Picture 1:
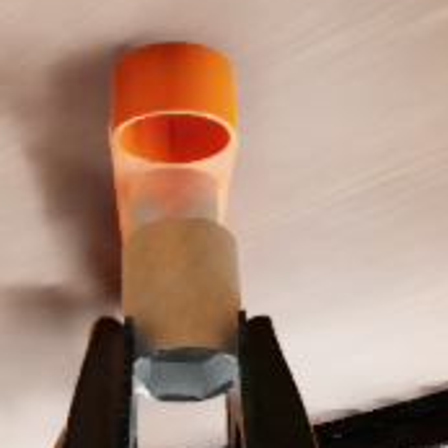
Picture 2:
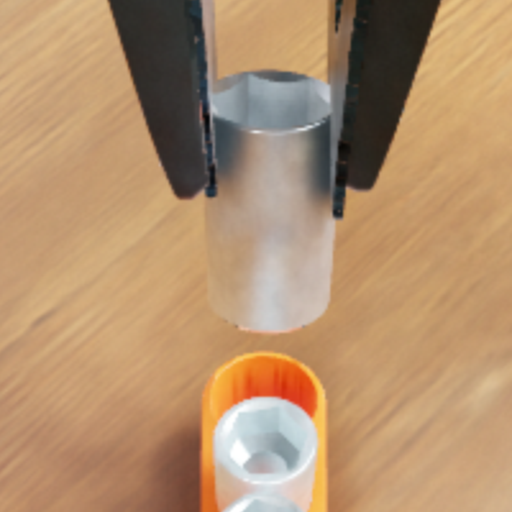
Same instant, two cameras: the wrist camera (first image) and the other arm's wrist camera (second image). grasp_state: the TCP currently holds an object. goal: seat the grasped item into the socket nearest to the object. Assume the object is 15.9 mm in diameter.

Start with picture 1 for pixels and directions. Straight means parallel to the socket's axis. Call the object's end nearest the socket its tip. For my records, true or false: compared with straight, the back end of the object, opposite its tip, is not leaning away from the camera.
True

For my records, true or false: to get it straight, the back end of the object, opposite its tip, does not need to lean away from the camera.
False

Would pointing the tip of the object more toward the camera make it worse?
No
